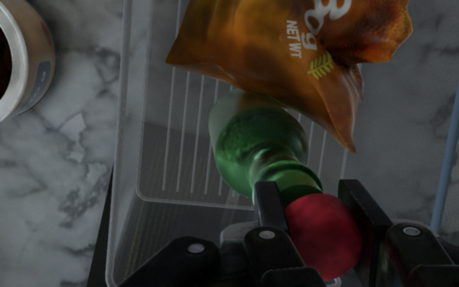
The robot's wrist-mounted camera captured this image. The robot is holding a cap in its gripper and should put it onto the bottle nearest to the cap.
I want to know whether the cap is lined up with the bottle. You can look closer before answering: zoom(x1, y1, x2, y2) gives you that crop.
zoom(240, 117, 410, 287)
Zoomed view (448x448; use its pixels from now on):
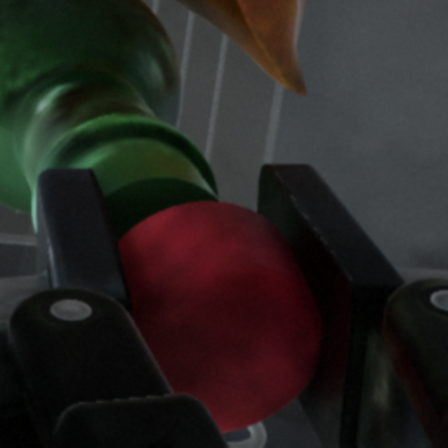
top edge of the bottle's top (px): (159, 176)
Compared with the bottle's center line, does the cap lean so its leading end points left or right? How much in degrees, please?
right, 1 deg
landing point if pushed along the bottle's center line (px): (186, 270)
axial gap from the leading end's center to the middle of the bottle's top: 5 mm
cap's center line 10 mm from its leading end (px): (214, 335)
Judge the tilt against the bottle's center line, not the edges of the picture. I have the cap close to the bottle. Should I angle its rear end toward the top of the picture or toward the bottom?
Top
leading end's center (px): (195, 284)
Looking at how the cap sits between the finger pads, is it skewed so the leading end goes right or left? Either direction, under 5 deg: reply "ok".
ok
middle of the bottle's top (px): (157, 259)
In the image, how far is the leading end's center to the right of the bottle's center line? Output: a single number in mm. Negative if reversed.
4
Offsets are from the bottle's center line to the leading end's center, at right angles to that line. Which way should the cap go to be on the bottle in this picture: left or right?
left
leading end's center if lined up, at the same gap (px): (165, 273)
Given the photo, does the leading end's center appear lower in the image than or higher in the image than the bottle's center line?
lower
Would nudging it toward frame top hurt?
No
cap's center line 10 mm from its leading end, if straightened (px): (217, 317)
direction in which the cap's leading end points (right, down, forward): [-0.06, -0.44, 0.89]
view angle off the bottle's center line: 24 deg
